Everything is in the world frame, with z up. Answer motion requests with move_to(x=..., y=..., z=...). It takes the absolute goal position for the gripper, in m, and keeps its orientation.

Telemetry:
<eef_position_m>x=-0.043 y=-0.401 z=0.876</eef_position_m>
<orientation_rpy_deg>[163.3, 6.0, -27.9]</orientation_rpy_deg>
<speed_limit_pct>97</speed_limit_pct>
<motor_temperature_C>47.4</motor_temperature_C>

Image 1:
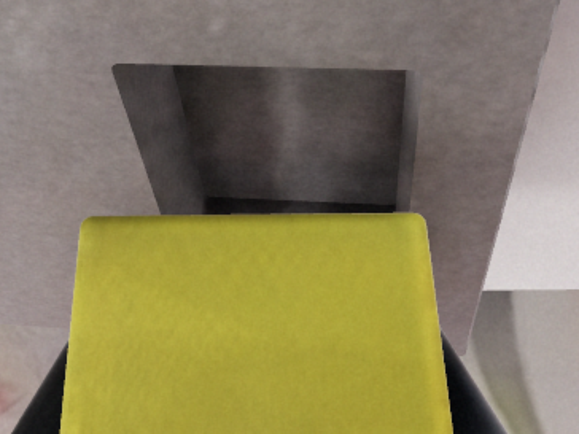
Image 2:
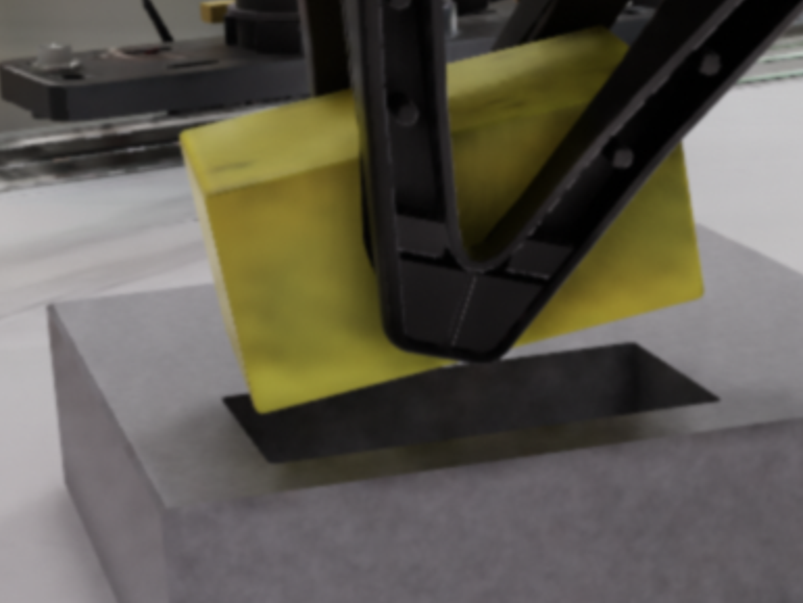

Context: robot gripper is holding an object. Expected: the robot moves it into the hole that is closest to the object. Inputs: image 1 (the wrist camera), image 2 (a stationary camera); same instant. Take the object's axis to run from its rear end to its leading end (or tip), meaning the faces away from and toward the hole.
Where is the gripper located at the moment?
x=-0.043 y=-0.401 z=0.876
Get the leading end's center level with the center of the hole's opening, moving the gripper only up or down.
move_to(x=-0.043, y=-0.401, z=0.866)
